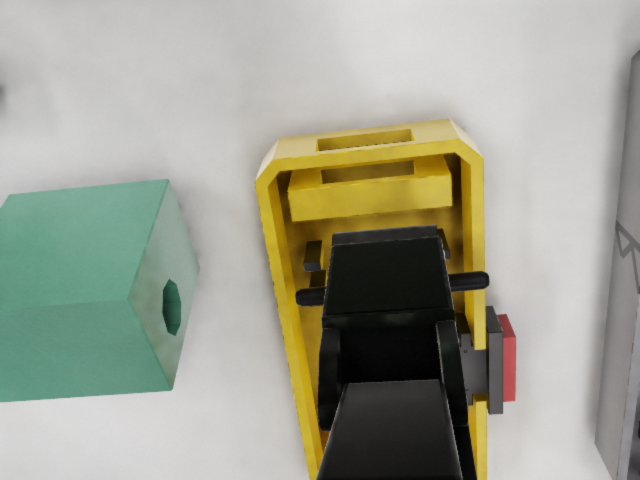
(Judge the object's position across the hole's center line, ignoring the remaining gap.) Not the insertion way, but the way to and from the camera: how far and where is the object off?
2 mm too far from the camera
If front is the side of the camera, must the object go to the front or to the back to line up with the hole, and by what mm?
To the front, 2 mm.
